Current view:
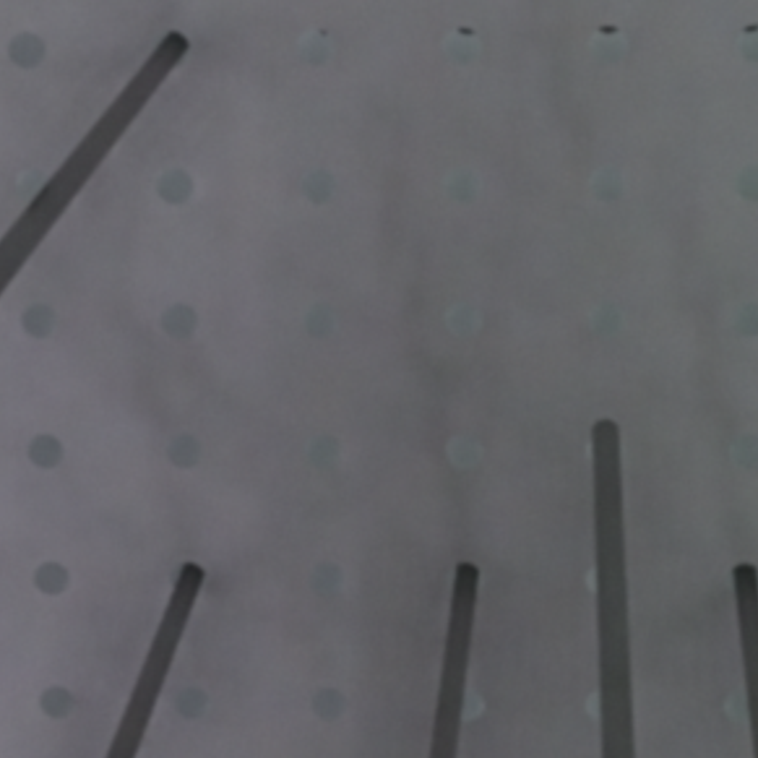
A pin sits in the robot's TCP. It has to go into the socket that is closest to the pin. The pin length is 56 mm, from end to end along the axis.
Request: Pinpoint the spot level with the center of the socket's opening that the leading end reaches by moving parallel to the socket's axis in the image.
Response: (605, 324)

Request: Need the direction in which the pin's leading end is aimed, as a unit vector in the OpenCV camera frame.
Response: [0.02, -0.40, 0.92]

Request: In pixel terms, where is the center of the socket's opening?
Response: (606, 319)

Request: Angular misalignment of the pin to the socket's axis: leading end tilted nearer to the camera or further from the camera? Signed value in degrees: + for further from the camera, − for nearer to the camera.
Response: -12

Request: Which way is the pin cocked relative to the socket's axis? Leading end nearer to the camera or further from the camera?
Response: nearer

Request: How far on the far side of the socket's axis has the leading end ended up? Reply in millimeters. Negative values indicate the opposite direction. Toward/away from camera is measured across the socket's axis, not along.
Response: 0.4

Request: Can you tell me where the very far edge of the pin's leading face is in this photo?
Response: (605, 435)

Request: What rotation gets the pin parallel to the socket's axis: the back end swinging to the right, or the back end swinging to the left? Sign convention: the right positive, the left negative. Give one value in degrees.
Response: -1

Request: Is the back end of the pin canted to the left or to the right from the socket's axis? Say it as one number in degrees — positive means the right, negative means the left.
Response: 1

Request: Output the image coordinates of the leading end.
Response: (605, 424)

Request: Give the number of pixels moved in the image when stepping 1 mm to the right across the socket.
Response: 14.5
